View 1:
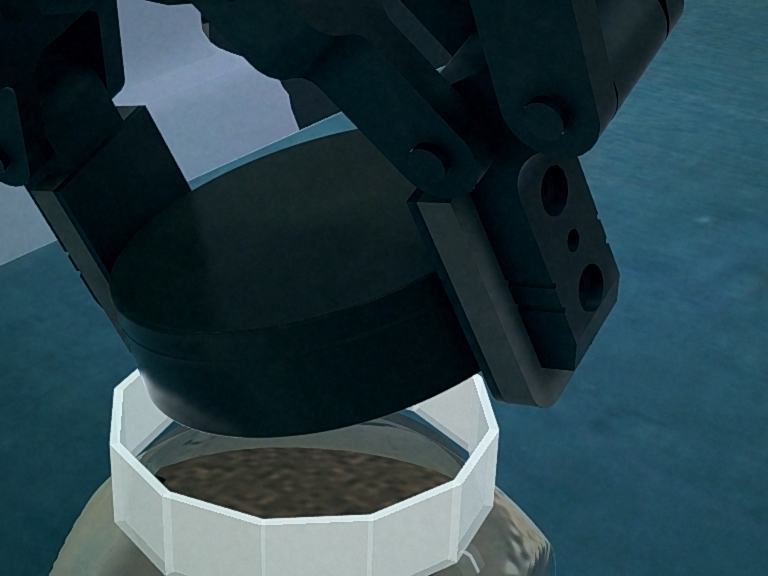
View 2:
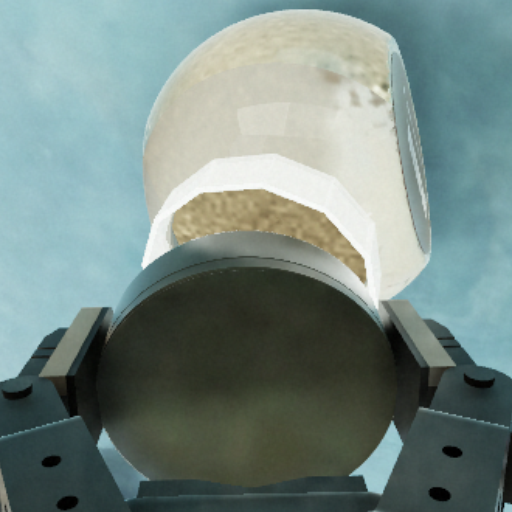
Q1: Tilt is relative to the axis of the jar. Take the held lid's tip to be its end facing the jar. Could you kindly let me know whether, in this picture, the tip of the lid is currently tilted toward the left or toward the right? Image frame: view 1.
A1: The tip is tilted toward the right.
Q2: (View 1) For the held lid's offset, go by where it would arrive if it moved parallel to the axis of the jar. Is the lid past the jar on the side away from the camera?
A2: Yes
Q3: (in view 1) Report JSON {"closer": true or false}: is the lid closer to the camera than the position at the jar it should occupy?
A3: {"closer": false}
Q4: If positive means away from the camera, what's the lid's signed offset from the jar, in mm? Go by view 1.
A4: +9 mm
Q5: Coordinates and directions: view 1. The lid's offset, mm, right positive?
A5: 7 mm
